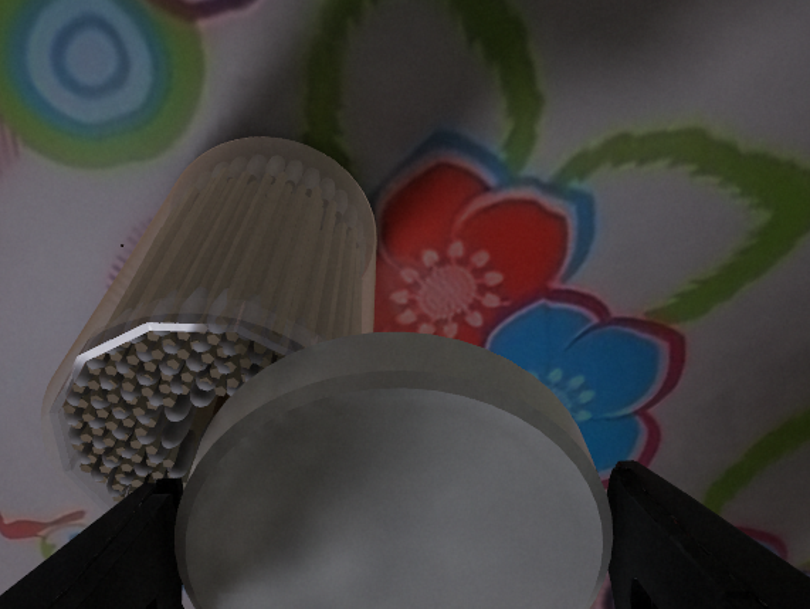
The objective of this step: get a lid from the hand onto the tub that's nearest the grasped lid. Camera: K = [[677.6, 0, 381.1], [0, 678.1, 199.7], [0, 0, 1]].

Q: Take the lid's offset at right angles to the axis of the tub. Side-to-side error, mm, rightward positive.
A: 28.9 mm
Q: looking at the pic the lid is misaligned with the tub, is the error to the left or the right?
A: to the right
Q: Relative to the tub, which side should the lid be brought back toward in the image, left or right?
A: Left
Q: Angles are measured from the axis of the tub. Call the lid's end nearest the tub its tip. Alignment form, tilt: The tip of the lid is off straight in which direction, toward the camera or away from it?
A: The tip is off straight by 5° away from the camera.
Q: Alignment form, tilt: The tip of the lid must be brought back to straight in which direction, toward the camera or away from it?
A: The tip must be brought back 5° toward the camera.
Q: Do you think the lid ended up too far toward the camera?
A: Yes
